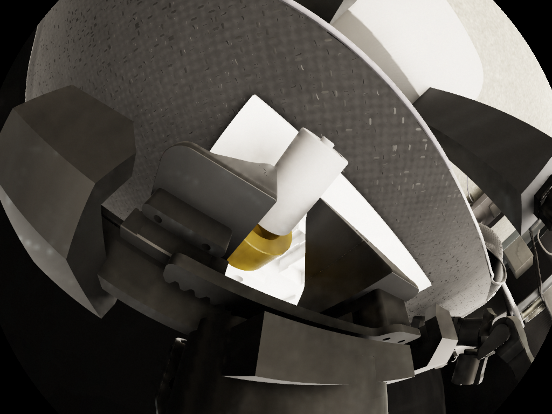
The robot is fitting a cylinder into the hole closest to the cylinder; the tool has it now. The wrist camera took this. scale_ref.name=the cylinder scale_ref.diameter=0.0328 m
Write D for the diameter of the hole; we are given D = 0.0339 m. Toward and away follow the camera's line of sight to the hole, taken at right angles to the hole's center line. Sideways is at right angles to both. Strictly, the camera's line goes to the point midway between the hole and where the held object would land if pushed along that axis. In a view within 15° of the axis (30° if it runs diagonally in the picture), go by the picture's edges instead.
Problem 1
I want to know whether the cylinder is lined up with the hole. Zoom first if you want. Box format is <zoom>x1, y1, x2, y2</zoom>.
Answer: <zoom>190, 100, 390, 300</zoom>
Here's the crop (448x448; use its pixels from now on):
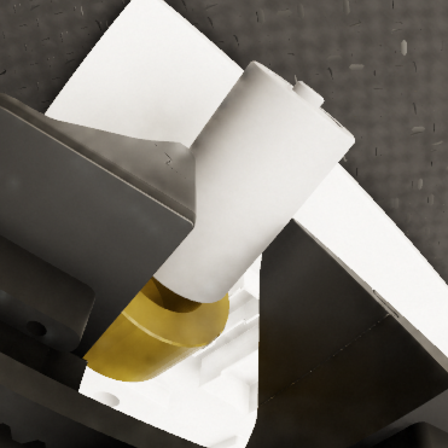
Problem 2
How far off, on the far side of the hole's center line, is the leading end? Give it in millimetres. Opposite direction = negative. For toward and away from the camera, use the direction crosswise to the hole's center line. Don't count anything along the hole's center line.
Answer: 0.0
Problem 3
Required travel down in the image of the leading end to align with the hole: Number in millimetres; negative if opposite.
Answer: -2.9
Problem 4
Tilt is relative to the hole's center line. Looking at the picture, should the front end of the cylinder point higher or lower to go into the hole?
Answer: higher
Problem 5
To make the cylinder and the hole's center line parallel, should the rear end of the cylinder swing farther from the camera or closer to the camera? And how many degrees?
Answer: 5 degrees closer
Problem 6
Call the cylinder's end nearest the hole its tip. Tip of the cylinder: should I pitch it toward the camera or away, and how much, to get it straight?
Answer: Away, 5°
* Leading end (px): [178, 262]
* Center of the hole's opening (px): [163, 261]
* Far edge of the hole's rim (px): [187, 242]
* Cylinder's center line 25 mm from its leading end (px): [228, 197]
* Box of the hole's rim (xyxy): [115, 215, 205, 312]
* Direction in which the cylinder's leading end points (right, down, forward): [-0.55, 0.72, 0.42]
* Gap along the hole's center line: 4.0 mm
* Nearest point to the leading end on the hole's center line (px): [172, 254]
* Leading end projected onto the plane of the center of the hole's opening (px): [170, 269]
